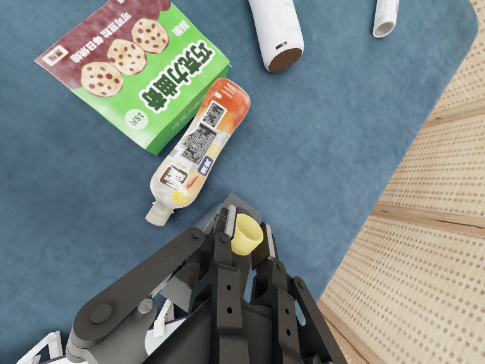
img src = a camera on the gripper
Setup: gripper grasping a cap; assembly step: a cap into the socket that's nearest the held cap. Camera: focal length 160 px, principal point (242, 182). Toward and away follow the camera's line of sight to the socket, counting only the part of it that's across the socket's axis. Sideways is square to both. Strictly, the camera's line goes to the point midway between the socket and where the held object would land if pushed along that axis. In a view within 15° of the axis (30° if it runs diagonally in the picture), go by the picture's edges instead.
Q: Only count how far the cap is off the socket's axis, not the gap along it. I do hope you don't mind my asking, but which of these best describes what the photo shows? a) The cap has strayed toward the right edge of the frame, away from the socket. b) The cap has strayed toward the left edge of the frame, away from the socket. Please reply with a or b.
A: b

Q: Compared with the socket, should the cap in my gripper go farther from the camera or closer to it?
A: It should go closer to the camera.

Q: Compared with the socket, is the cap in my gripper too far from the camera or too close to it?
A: It's too far from the camera.
